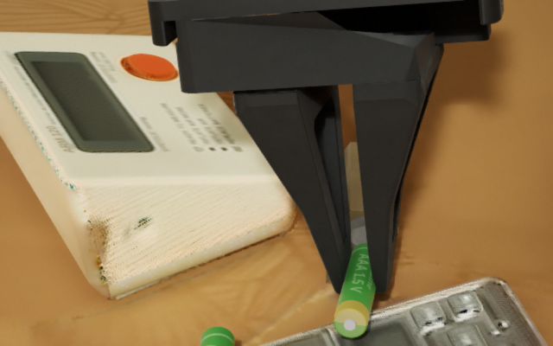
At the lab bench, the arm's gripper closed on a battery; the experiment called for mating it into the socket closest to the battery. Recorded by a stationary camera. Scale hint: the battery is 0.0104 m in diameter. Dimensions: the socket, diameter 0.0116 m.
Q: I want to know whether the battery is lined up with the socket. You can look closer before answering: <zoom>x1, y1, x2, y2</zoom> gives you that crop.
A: <zoom>270, 196, 420, 346</zoom>
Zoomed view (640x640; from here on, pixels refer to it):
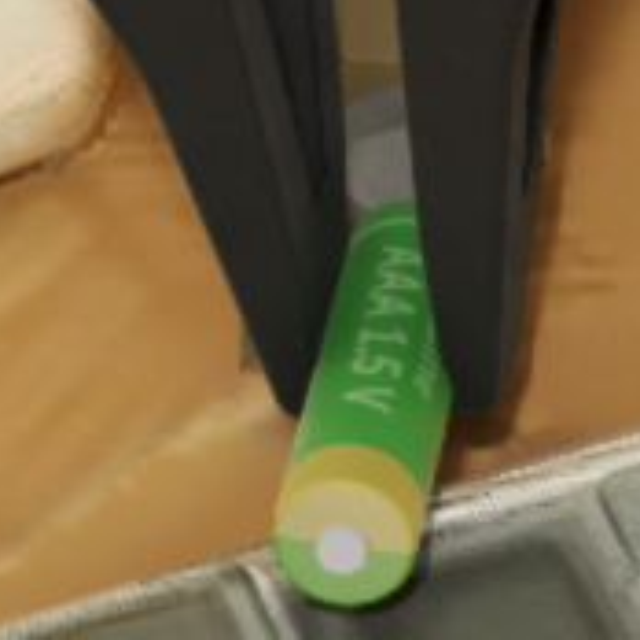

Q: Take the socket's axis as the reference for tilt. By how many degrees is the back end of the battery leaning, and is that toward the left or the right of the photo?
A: 7°, toward the left.

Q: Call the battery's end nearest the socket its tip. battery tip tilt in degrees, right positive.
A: 7

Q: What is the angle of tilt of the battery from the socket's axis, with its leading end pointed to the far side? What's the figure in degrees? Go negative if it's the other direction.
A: 10

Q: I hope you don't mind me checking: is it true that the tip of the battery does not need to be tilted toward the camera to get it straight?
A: No

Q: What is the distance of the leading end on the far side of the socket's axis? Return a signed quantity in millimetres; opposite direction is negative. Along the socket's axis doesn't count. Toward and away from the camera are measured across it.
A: 4
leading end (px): (415, 256)
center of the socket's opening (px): (409, 158)
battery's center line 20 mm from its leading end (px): (383, 384)
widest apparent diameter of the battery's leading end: 136 px
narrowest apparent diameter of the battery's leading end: 119 px
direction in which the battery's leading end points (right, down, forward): [0.17, -0.42, 0.89]
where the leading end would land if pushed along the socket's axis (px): (414, 195)
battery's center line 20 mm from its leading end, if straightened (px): (417, 424)
